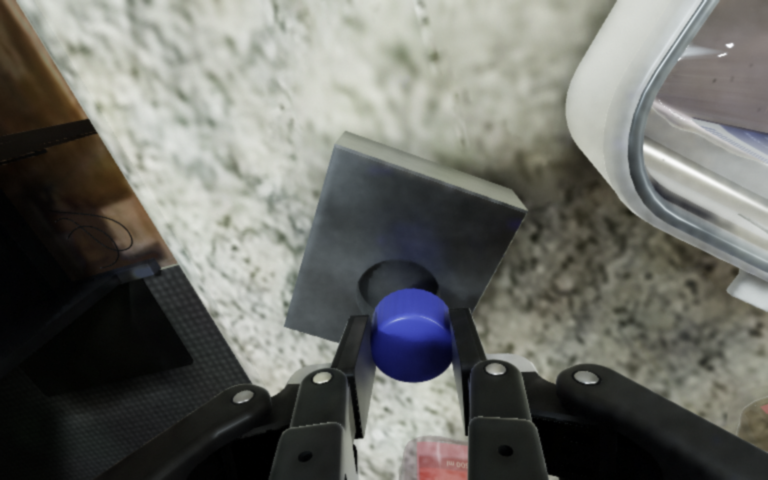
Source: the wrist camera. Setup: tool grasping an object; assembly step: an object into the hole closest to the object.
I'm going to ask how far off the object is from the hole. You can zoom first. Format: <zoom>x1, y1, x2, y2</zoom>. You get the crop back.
<zoom>280, 230, 500, 450</zoom>
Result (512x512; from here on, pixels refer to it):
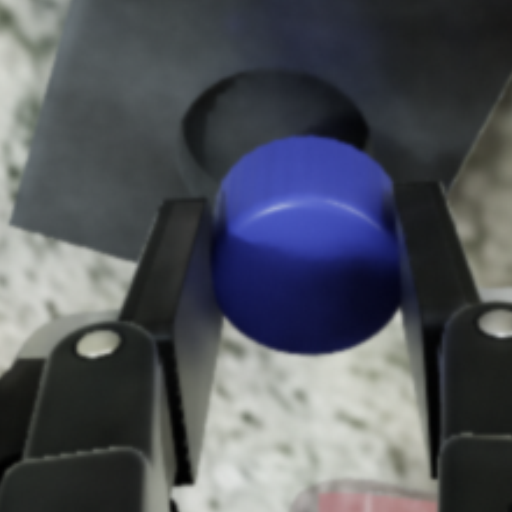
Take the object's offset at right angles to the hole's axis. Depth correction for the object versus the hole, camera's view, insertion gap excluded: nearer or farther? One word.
nearer
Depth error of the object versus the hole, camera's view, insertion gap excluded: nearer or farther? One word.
farther
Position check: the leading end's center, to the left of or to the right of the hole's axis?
right
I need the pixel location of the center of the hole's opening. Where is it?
(273, 154)
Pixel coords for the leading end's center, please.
(307, 216)
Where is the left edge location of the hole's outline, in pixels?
(175, 152)
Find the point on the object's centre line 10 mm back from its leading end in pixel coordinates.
(307, 254)
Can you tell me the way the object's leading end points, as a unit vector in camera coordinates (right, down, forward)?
[0.06, -0.40, 0.92]
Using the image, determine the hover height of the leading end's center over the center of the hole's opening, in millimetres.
15
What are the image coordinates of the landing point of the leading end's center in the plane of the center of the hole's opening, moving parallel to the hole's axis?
(306, 164)
